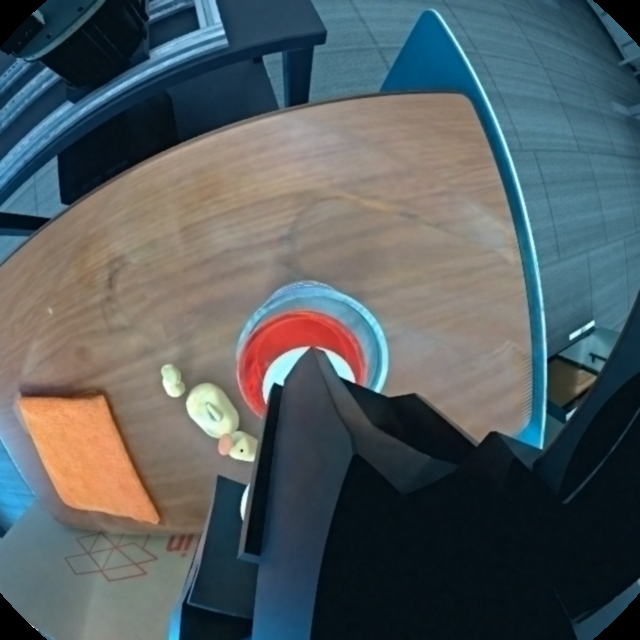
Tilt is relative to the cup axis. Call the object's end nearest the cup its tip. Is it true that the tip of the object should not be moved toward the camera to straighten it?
Yes
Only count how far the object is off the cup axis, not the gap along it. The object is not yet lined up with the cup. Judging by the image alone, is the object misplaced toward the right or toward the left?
Toward the right
